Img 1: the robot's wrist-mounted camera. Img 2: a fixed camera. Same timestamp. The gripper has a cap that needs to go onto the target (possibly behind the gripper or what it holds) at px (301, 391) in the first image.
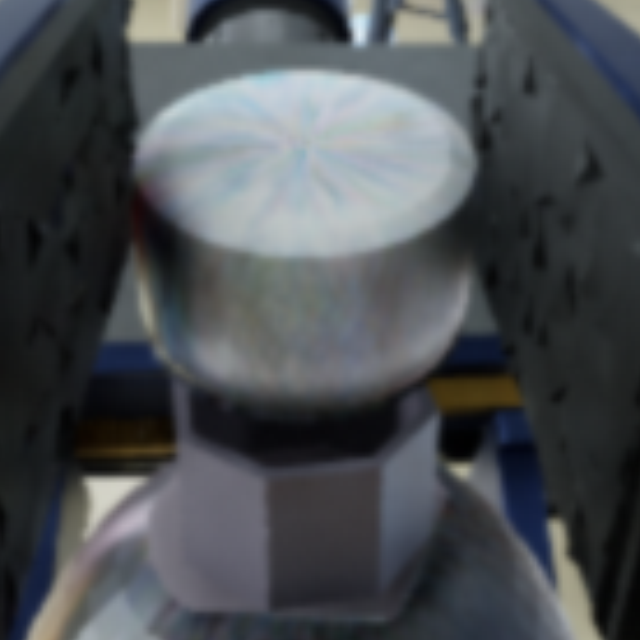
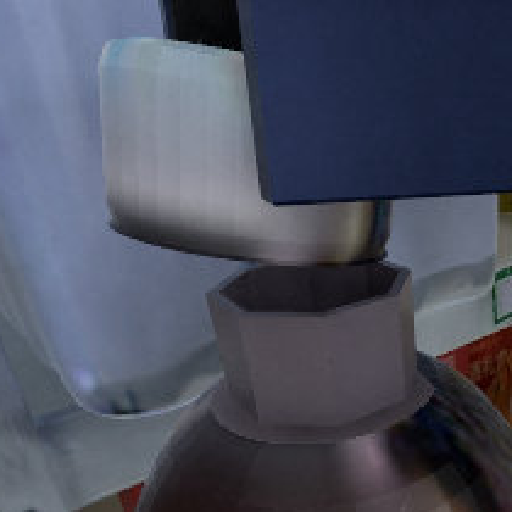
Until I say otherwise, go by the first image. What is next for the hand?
Tilt the cap's rear end 12° away from the viewer, pivoting on its leading end. Shift the cap 5.9 mm toward the viewer. Then guide it straight on.
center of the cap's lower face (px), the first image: [304, 300]
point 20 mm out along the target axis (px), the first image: [303, 201]
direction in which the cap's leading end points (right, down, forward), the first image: [-0.02, 0.81, 0.58]
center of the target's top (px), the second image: [312, 280]
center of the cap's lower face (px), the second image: [257, 234]
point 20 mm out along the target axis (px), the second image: [288, 113]
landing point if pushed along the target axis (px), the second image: [267, 288]
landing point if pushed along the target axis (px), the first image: [303, 359]
